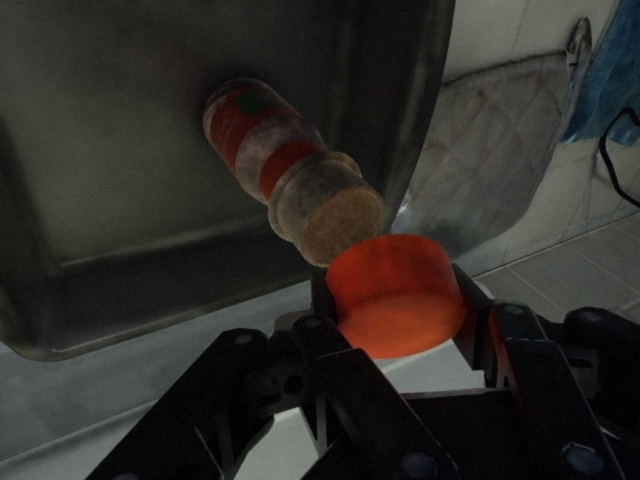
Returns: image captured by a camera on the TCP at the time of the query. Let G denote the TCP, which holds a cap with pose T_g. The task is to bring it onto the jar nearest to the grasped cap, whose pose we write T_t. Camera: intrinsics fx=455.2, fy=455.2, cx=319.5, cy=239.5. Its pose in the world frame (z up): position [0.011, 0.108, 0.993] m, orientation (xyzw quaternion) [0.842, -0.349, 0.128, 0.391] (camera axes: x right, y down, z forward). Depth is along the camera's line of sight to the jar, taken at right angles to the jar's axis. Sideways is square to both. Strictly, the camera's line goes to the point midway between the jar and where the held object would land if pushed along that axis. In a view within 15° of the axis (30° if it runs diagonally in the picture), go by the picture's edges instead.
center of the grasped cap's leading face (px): [386, 273]
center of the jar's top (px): [344, 229]
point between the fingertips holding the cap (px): [382, 290]
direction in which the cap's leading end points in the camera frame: [-0.10, -0.77, 0.63]
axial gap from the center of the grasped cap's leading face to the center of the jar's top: 28.1 mm
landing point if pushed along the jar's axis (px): [344, 229]
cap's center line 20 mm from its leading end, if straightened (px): [422, 311]

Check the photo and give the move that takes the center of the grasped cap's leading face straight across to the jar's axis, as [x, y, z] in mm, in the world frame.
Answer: [0.0, 0.2, 0.0]

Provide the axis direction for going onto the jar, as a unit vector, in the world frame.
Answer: [0.00, 0.00, -1.00]

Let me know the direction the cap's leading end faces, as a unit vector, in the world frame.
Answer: [0.42, -0.08, -0.90]

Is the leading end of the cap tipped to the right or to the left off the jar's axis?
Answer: right

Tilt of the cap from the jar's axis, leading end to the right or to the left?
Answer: right
